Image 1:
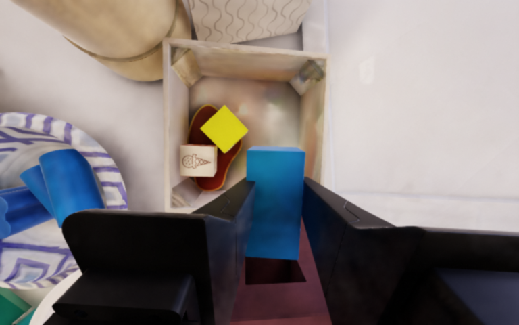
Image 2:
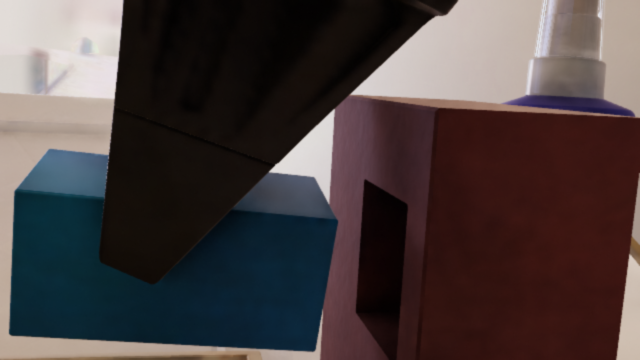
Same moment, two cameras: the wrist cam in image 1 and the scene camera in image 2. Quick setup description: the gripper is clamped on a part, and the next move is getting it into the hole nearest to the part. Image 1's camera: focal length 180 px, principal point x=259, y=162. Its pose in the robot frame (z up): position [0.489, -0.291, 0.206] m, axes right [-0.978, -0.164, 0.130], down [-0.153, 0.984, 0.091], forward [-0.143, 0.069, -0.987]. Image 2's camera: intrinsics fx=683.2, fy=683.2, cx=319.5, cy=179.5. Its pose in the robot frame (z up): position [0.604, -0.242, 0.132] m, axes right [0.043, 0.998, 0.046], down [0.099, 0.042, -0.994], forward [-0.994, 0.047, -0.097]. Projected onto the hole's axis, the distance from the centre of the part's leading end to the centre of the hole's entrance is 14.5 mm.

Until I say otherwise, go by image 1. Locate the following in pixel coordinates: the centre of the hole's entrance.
x=271, y=263
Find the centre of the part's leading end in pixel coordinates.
x=271, y=242
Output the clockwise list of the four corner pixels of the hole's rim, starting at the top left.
x=245, y=249, x=291, y=247, x=306, y=281, x=245, y=285
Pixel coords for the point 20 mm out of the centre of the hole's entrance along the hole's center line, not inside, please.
x=272, y=233
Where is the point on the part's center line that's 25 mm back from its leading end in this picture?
x=273, y=204
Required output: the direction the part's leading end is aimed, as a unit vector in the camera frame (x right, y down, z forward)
[-0.02, 0.99, 0.17]
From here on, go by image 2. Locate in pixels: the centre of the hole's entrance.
x=378, y=265
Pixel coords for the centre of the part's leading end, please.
x=315, y=259
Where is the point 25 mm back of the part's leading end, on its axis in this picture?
x=199, y=249
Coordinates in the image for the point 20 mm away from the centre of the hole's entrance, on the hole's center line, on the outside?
x=290, y=264
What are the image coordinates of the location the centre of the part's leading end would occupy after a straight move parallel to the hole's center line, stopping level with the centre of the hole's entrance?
x=379, y=259
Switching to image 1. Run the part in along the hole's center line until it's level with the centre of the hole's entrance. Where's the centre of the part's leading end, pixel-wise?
x=271, y=264
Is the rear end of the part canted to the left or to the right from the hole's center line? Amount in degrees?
1 deg right
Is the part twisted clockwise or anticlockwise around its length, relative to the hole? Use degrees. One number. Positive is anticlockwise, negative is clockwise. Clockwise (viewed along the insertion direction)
-9
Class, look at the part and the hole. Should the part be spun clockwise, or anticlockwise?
anticlockwise
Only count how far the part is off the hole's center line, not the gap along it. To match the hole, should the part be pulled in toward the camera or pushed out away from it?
Pushed out
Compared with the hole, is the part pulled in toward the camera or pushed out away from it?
Pulled in
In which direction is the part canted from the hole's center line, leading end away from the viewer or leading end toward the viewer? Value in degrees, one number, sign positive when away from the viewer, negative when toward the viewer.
4
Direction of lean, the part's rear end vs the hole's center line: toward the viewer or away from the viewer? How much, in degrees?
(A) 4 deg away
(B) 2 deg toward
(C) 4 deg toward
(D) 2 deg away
C
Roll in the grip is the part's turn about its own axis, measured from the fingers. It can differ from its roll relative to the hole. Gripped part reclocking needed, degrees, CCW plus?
+3°
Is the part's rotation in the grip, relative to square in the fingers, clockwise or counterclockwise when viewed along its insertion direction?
Clockwise
